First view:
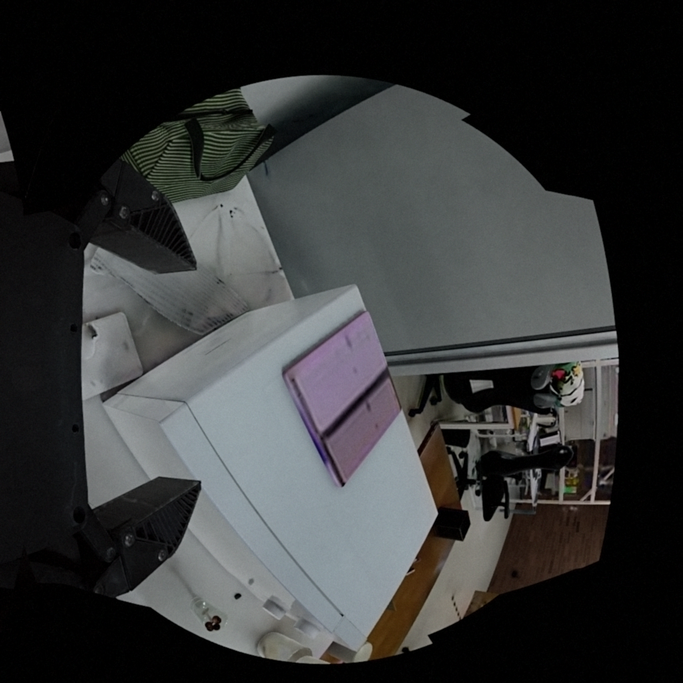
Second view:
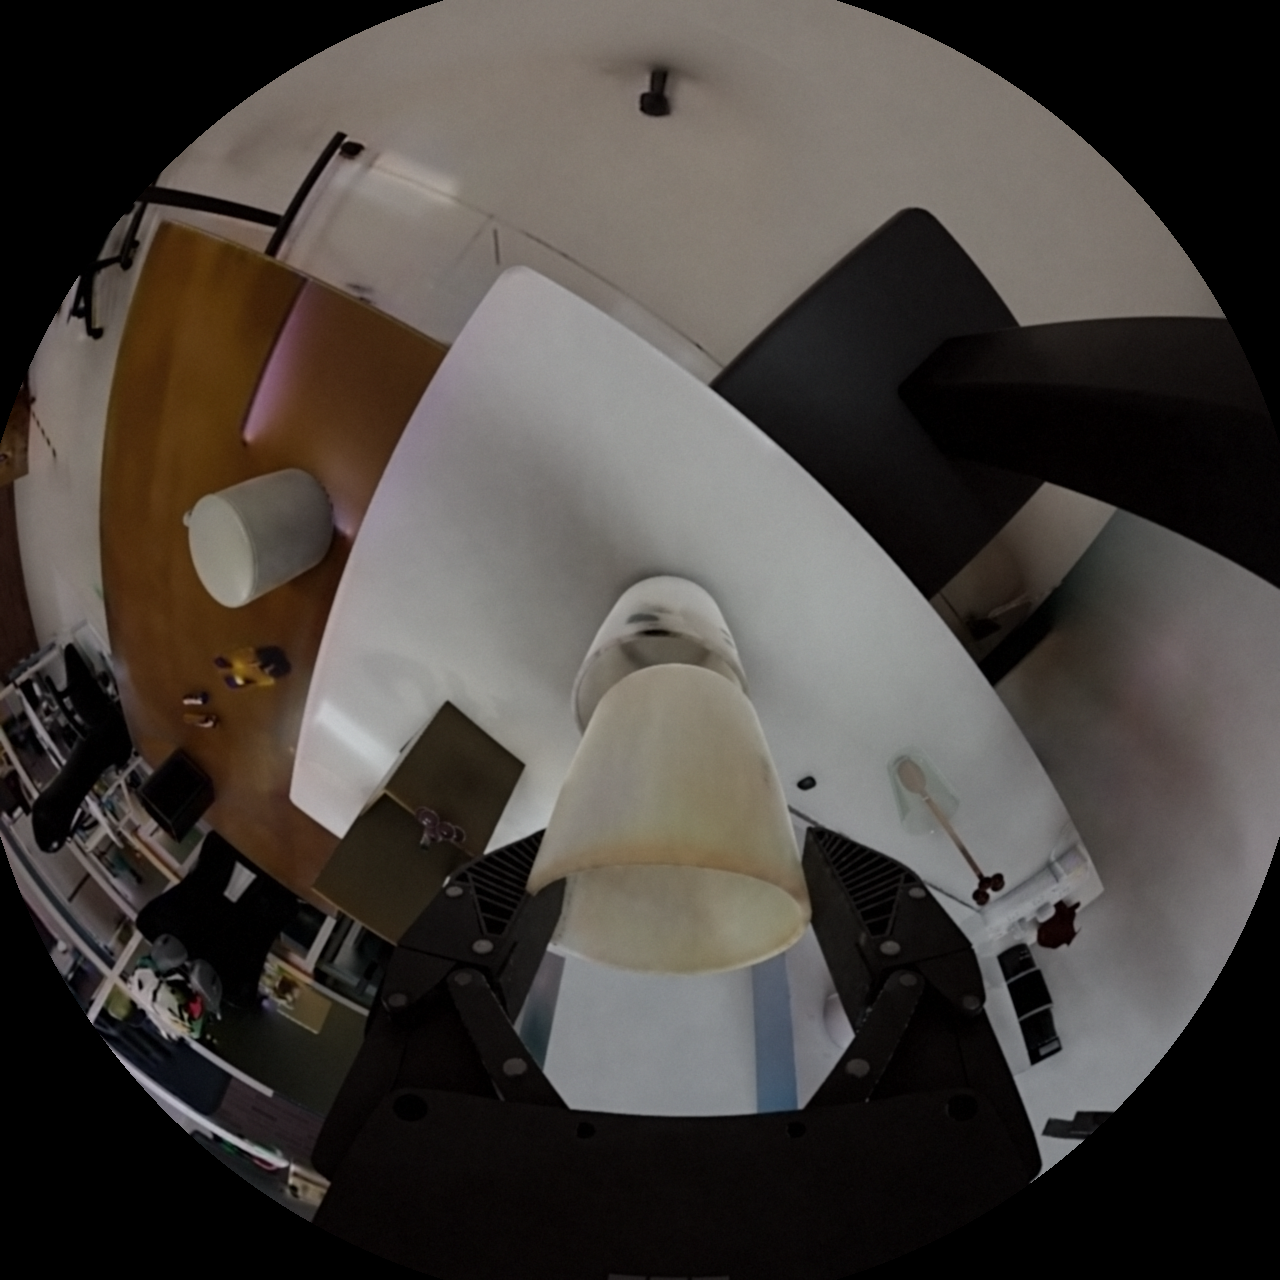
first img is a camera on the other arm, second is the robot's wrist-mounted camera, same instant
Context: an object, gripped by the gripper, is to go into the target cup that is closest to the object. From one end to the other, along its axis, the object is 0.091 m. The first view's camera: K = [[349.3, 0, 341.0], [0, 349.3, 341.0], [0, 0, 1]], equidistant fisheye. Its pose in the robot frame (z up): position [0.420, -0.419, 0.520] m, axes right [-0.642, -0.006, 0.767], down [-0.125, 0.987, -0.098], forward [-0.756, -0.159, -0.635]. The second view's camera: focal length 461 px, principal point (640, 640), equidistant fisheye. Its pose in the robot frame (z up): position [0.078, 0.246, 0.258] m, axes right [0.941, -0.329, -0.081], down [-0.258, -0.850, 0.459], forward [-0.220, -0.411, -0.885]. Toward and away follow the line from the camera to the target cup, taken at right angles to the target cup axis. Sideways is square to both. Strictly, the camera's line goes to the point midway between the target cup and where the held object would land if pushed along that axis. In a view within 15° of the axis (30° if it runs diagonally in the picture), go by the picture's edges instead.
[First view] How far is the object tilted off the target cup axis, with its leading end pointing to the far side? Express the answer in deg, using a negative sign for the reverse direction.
1

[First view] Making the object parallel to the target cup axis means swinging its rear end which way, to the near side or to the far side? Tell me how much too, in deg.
1° to the far side

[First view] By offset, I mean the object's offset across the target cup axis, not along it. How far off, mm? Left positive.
7 mm

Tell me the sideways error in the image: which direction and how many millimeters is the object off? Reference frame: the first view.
Left, 7 mm

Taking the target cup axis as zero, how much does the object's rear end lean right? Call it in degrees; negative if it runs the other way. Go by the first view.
3
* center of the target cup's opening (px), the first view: (298, 663)
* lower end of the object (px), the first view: (301, 668)
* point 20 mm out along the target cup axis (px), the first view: (306, 667)
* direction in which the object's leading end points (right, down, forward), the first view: [-0.78, 0.14, 0.61]
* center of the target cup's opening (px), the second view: (660, 713)
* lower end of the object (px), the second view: (675, 727)
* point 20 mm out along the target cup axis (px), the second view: (658, 742)
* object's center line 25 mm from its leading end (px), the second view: (673, 771)
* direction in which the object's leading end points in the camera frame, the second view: [0.09, -0.50, 0.86]
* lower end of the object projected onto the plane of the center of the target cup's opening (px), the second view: (676, 706)
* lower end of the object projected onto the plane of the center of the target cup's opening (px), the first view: (296, 665)

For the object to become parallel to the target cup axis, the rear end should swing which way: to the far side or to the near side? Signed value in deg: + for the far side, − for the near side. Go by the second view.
-3

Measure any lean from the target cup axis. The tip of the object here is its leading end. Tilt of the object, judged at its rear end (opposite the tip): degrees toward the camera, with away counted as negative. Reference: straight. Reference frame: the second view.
-3°

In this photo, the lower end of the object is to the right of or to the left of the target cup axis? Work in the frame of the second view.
right

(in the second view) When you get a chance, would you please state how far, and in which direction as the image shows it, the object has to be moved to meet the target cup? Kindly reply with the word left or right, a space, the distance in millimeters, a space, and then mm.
left 7 mm

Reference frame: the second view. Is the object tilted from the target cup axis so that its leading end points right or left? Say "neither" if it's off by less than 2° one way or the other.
neither
